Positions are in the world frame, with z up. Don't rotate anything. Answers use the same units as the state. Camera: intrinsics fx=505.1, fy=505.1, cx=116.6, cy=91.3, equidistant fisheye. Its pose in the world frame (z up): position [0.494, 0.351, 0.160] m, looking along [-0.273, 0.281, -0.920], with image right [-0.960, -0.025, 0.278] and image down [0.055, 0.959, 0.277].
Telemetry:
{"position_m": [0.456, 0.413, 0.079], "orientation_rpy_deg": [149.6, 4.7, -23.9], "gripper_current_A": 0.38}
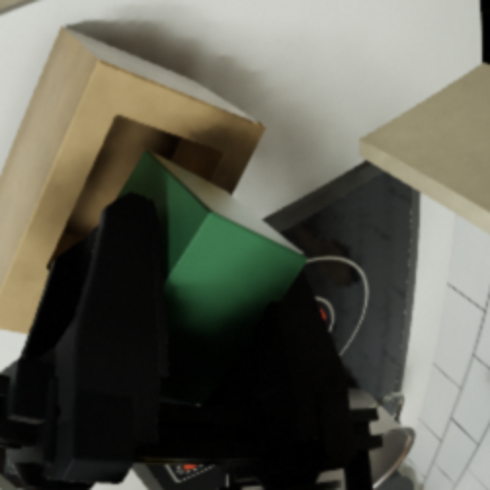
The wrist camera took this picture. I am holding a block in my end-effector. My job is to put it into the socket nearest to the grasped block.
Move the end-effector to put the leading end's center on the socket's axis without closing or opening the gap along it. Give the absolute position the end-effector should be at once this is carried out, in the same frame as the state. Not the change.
[0.458, 0.408, 0.079]
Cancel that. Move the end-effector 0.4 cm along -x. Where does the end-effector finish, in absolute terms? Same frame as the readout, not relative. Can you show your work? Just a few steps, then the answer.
Now at [0.456, 0.413, 0.079]
Move by [-0.004, 0.000, 0.000]
x: 0.456 - 0.004 = 0.452
y: 0.413 + 0.000 = 0.413
z: 0.079 + 0.000 = 0.079
Final answer: [0.452, 0.413, 0.079]
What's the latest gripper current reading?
0.38 A
